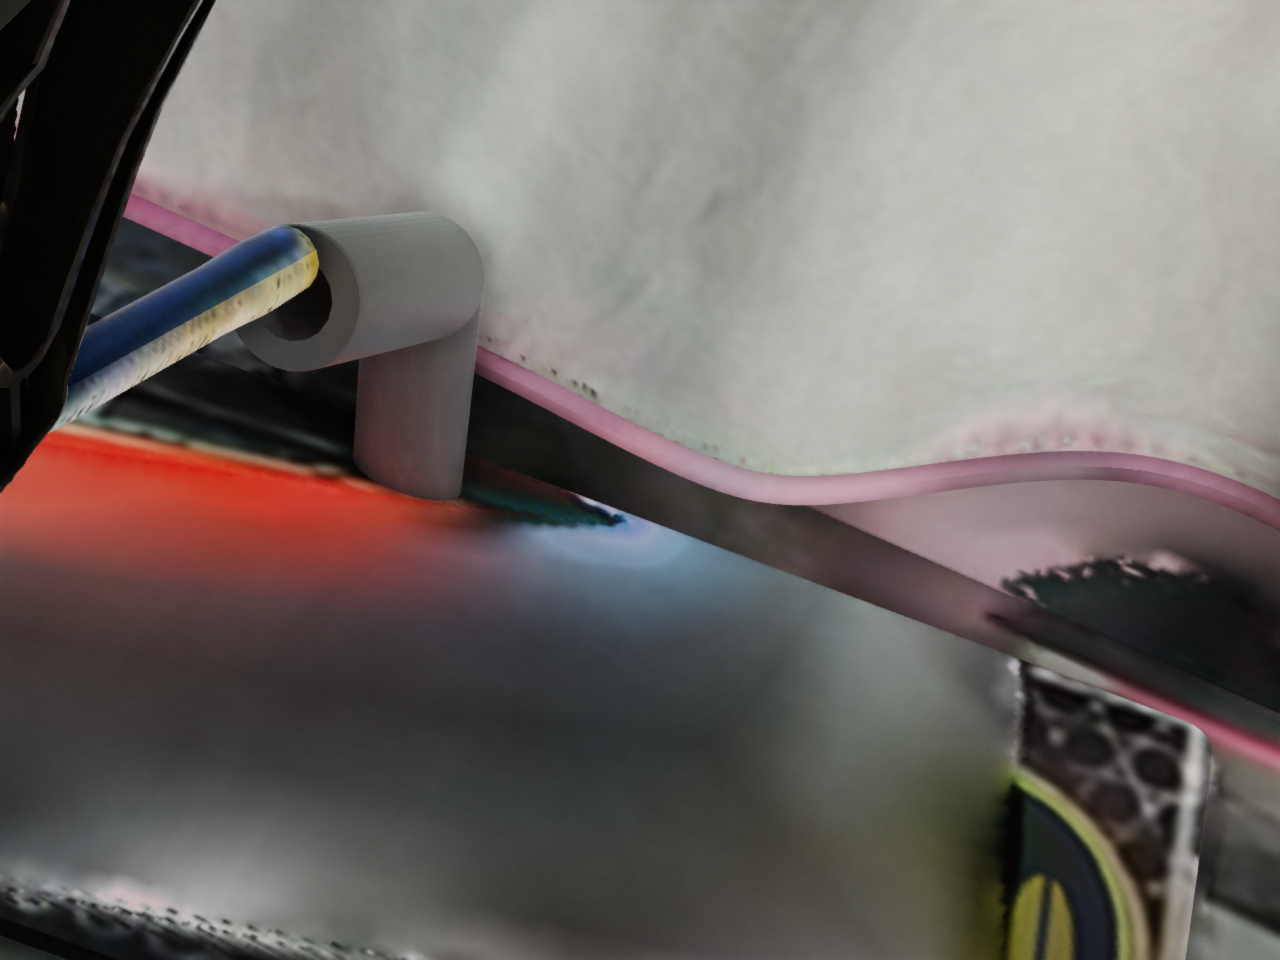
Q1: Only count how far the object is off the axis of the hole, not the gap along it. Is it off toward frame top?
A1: Yes

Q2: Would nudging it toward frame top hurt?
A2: Yes

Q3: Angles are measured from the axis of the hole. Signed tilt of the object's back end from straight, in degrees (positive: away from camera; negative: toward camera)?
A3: +3°

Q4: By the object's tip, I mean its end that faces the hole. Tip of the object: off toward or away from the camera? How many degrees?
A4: Toward, 3°

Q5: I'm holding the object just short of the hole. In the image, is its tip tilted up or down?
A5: Up

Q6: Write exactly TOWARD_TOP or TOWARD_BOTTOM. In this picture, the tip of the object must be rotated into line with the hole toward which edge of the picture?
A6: TOWARD_BOTTOM

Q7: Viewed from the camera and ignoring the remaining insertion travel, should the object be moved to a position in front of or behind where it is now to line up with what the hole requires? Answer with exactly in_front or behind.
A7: behind

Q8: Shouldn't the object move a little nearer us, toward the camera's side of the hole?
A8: No
